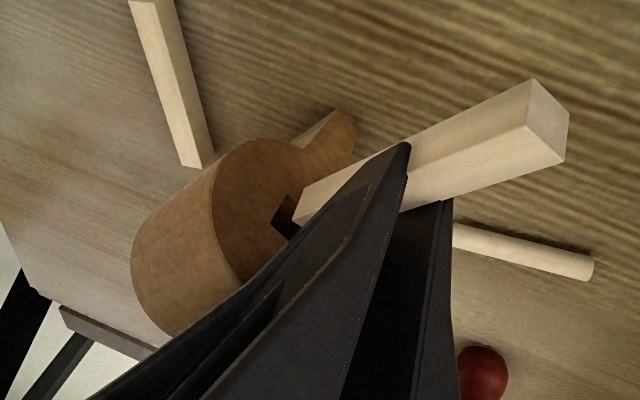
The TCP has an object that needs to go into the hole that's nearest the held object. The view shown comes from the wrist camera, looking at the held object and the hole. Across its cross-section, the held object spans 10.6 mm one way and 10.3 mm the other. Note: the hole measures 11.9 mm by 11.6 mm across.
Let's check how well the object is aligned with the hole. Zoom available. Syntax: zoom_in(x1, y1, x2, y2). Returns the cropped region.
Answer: zoom_in(250, 160, 360, 270)
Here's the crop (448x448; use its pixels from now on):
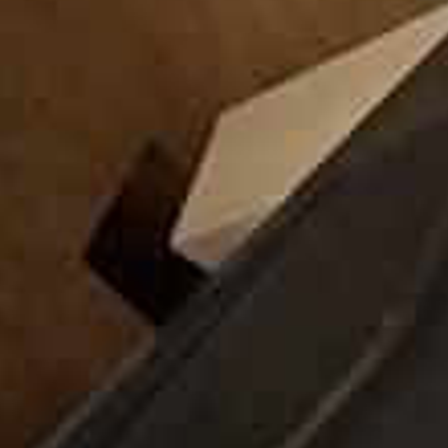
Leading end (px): [256, 217]
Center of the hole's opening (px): [176, 253]
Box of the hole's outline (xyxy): [78, 137, 267, 372]
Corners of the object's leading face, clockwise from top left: [221, 109], [340, 189], [291, 325], [165, 246]
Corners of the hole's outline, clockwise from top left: [150, 137], [267, 248], [204, 372], [78, 258]
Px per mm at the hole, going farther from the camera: 10.9
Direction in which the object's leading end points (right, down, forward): [-0.56, 0.24, 0.79]
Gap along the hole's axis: 7.6 mm
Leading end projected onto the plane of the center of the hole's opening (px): [184, 254]
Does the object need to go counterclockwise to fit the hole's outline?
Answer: No
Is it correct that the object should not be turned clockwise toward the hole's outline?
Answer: No
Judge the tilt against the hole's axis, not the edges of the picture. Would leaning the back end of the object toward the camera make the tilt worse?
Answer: Yes
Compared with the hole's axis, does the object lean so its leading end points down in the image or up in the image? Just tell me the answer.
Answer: Up
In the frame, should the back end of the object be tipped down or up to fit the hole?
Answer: up
